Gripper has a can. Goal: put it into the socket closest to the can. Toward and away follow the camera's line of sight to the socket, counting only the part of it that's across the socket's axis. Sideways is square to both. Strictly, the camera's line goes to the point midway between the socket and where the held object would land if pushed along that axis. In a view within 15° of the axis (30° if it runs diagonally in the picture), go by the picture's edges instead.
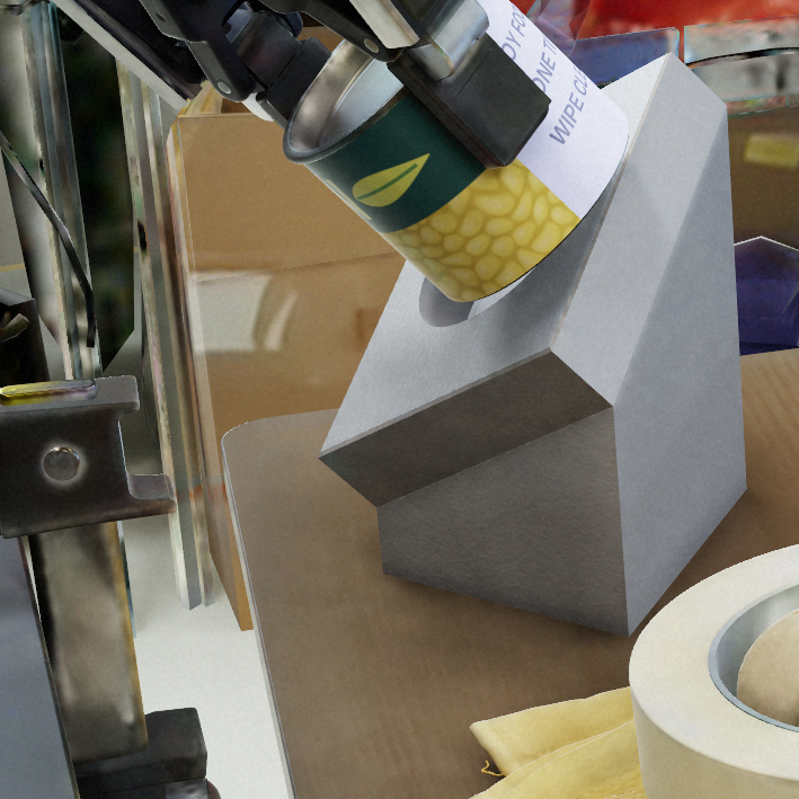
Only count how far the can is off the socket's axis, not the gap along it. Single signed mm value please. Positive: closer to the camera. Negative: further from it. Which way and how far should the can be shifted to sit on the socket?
-36.3
